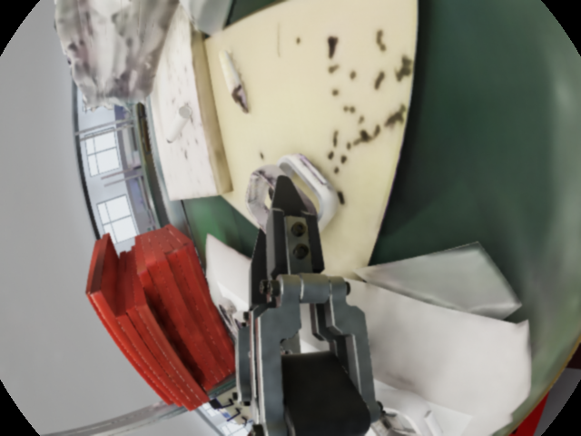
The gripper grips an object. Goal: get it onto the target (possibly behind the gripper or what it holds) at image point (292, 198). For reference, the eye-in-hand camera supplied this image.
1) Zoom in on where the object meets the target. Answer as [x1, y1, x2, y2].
[220, 80, 400, 260]
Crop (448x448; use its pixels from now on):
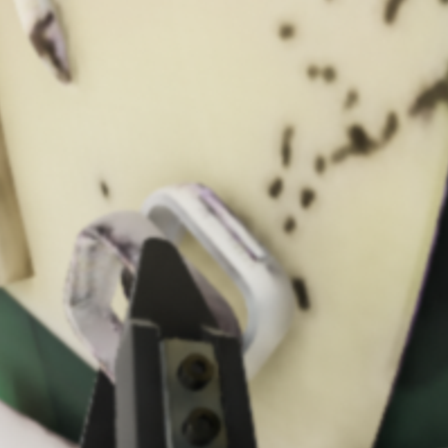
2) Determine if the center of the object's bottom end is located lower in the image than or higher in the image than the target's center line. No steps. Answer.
lower
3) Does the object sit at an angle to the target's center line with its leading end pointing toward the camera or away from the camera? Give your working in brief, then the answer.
If it were straight, the object would be seen about 56° from end-on
It's seen about 55° from end-on
Its tail end leans 56 - 55 = 1° toward the camera, so its leading end points away from the camera
=> away
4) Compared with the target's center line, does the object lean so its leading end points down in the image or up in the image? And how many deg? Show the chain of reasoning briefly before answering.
Leading end at (159, 313)
10 mm back along its center line: (129, 328)
If it were straight, that would be at (127, 324)
The difference has a component of 4.8 px down in the image
At about 4.11 px/mm, that's 4.8 / 4.11 = 1.2 mm
Its tail end leans asin(1.2 / 10) = 7° that way, so its leading end points up in the image
=> up, 7°
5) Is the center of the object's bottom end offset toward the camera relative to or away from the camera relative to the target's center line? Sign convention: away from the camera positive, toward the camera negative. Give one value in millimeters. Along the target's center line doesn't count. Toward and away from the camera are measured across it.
4.3
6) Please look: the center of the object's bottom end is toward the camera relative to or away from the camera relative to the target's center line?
away
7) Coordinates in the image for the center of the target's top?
(179, 295)
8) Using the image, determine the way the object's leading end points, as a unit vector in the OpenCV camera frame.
[0.71, -0.41, 0.58]
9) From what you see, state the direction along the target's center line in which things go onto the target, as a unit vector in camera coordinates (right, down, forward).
[0.76, -0.30, 0.57]
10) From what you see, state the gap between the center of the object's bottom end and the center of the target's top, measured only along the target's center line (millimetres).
4.8 mm
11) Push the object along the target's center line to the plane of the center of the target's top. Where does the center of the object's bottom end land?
(173, 308)
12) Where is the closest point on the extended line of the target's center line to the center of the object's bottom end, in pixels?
(165, 300)
